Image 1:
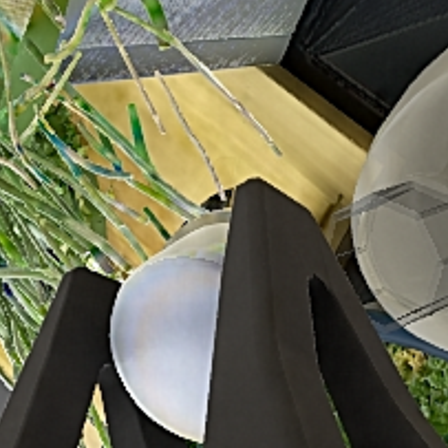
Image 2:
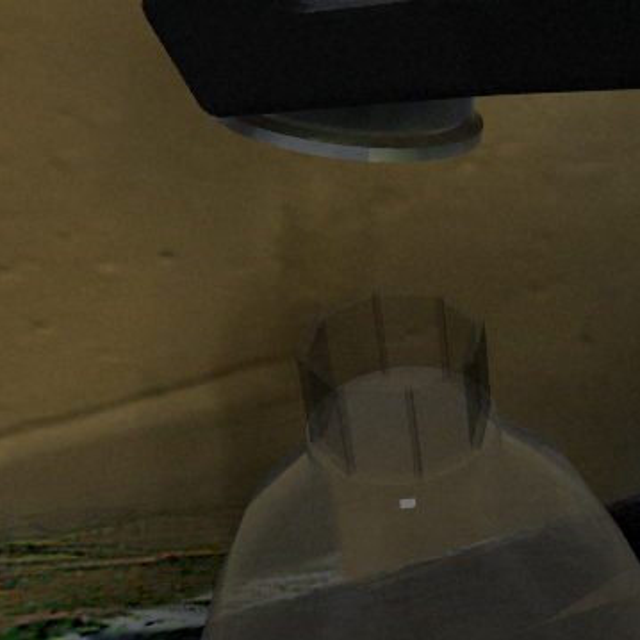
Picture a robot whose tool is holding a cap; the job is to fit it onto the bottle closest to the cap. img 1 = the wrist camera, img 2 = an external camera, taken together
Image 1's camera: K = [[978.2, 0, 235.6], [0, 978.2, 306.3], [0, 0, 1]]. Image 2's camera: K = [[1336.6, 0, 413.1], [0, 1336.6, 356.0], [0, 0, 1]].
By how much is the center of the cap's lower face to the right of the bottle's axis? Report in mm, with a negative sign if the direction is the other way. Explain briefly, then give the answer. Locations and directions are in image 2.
Leading end at x=344, y=116, bottle at x=390, y=338
Gap along the axis ≈ 33.6 mm
Pushed straight on, it lands at x=376, y=351
Its miss has a component of 16.1 px left
Scale that way ≈ 7.54 px/mm
Offset = 16.1 / 7.54 = 2.1 mm
Final answer: -2.1

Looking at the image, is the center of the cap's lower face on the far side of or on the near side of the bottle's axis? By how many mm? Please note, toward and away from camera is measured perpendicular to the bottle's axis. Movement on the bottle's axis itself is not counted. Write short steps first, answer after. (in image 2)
Image 2: leading end at x=344, y=116, bottle at x=390, y=338
Image 1: leading end at x=247, y=309, bottle at x=378, y=264
Let g be the gap along the axis, d the offset away from image 2's camera, and s the offset to the right in image 2
s ≈ -2.1 mm
In image 2 it looks 26.5 mm out along the axis: 0.83 g + 0.55 d = 26.5
In image 1 it looks 21.3 mm out along the axis: 0.55 g - 0.79 d - 0.27 s = 21.3
Solving: g = 33.7 mm, d = -2.7 mm
Final answer: near side, 2.7 mm

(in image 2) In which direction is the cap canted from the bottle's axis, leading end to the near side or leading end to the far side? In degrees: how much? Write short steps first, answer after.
If it were straight, the cap would be seen about 66° from end-on
It's seen about 74° from end-on
Its back end leans 74 - 66 = 8° to the far side, so its leading end points to the near side
Final answer: near side, 8°

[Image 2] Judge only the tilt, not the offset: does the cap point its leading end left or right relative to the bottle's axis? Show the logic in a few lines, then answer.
Leading end at x=344, y=116
10 mm back along its center line: x=353, y=31
If it were straight, that would be at x=333, y=35
The difference has a component of 20.8 px right
At about 8.79 px/mm, that's 20.8 / 8.79 = 2.4 mm
Its back end leans asin(2.4 / 10) = 14° that way, so its leading end points left
Final answer: left
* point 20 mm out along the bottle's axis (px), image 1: x=315, y=290
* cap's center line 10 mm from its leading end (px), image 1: x=221, y=333
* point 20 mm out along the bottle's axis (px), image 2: x=373, y=205
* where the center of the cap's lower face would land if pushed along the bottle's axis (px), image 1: x=362, y=264
